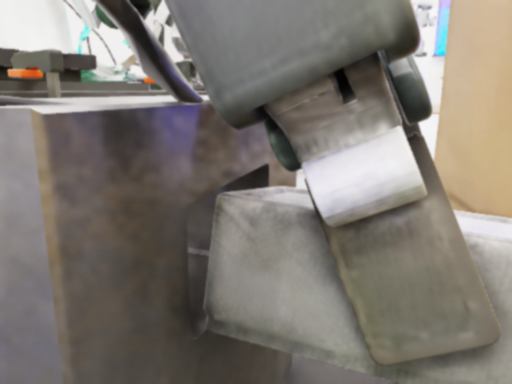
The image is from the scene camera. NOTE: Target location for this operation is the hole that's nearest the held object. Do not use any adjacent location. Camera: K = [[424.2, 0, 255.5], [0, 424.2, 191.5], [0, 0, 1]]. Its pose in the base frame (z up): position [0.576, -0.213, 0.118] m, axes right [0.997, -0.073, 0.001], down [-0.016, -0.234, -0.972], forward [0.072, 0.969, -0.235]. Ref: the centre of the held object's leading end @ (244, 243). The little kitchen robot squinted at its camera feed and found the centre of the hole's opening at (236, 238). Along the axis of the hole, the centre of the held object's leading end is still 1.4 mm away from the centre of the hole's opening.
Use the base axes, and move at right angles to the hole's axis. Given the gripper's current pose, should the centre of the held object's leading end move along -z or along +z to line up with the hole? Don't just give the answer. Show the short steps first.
Move down in the image ≈ -1.0 mm, along [-0.16, -0.34, -0.93]
Move farther from the camera ≈ -2.7 mm, along [0.40, 0.84, -0.37]
z: -1.0 × -0.93 + -2.7 × -0.37 = 1.9 mm
Answer: +z
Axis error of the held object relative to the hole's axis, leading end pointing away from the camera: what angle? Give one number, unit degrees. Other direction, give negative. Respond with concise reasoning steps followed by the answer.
If it were straight, the held object would be seen about 69° from end-on
It's seen about 70° from end-on
Its tail end leans 70 - 69 = 1° farther from the camera, so its leading end points closer to the camera
Answer: -1
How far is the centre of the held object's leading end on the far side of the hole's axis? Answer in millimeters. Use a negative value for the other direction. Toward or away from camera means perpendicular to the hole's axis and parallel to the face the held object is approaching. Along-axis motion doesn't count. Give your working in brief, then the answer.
Leading end at (244, 243), hole at (236, 238)
Gap along the axis ≈ 1.4 mm
Pushed straight in, it lands at (239, 242)
Its miss has a component of 3.7 px farther from the camera
Scale that way ≈ 1.38 px/mm
Offset = 3.7 / 1.38 = 2.7 mm
Answer: 2.7
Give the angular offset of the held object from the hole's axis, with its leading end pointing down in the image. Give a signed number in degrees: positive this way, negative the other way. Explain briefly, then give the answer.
Leading end at (244, 243)
50 mm back along its center line: (441, 282)
If it were straight, that would be at (443, 270)
The difference has a component of 11.6 px down in the image
At about 4.33 px/mm, that's 11.6 / 4.33 = 2.7 mm
Its tail end leans asin(2.7 / 50) = 3° that way, so its leading end points up in the image
Answer: -3
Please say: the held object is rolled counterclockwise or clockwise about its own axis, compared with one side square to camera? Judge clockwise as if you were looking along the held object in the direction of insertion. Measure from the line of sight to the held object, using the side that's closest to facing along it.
counterclockwise
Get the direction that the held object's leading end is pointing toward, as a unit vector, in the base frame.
[-0.90, 0.42, 0.06]
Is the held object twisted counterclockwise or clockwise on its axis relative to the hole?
clockwise
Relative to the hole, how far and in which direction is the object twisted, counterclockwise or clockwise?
It's twisted 11° clockwise.
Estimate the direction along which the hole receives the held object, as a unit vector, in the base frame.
[-0.90, 0.43, 0.00]
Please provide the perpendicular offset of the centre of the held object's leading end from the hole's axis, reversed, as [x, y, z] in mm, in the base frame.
[-0.9, -1.9, 1.9]
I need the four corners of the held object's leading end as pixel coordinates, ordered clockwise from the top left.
(212, 189), (277, 185), (265, 279), (196, 327)
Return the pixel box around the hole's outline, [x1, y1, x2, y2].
[185, 162, 268, 345]
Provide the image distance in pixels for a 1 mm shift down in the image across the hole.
3.7
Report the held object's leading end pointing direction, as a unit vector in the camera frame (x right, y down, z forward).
[-0.93, -0.14, 0.33]
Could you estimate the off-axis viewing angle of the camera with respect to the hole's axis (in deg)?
68 degrees
